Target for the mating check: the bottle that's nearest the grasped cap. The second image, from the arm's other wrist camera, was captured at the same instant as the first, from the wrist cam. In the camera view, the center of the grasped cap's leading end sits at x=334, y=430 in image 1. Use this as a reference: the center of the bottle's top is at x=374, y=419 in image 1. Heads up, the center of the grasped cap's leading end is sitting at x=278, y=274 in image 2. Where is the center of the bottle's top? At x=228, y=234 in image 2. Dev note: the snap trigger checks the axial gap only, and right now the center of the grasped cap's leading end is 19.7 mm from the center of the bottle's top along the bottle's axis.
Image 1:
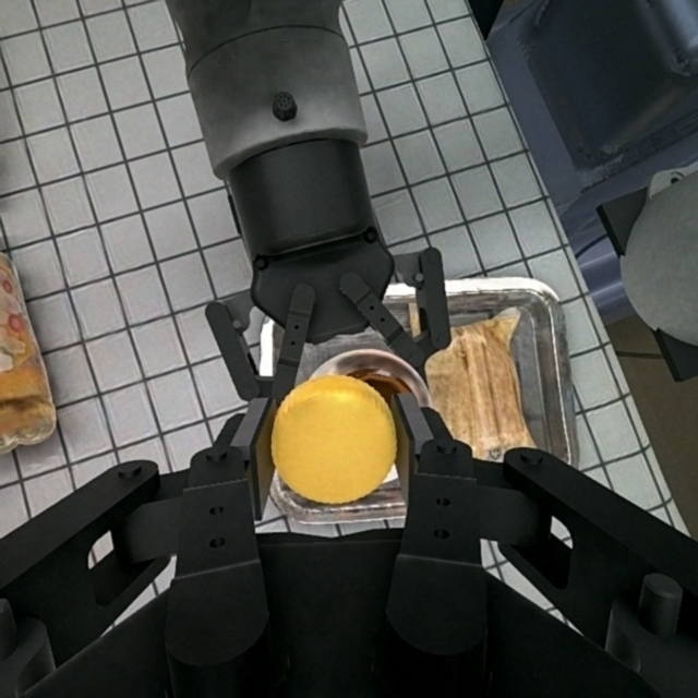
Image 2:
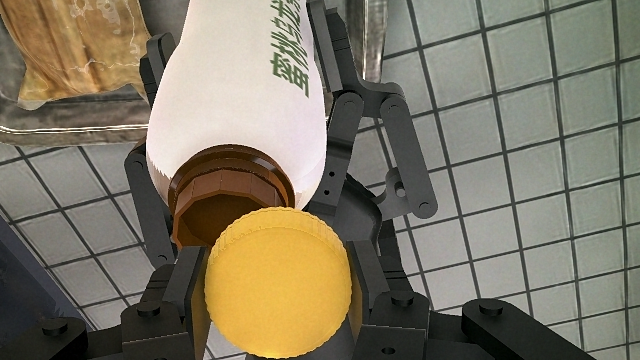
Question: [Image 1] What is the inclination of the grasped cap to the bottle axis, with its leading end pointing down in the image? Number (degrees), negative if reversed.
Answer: -22

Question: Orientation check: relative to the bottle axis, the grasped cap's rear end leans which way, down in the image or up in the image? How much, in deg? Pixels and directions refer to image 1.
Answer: Down, 22°

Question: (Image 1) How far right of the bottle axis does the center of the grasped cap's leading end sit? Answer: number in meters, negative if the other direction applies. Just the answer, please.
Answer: -0.0155

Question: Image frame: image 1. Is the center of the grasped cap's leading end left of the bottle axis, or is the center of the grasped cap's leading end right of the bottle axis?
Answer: Left

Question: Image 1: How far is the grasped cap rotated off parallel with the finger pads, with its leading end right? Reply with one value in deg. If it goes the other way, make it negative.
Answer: 0

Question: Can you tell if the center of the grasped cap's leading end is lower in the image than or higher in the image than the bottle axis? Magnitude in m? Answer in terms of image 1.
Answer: Lower, 0.0029 m

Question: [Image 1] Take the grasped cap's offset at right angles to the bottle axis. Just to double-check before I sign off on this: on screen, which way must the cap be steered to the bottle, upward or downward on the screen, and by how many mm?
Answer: Upward, 2.9 mm

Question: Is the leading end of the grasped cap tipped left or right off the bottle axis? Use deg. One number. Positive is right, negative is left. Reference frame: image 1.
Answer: 0
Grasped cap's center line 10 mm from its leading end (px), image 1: x=334, y=445
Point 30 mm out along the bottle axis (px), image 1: x=384, y=423
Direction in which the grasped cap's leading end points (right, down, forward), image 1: [-0.03, -0.27, 0.96]
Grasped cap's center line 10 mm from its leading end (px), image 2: x=278, y=289
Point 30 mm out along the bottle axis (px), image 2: x=220, y=309
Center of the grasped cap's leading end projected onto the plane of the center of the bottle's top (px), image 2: x=279, y=227
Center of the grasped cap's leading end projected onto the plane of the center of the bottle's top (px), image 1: x=333, y=427
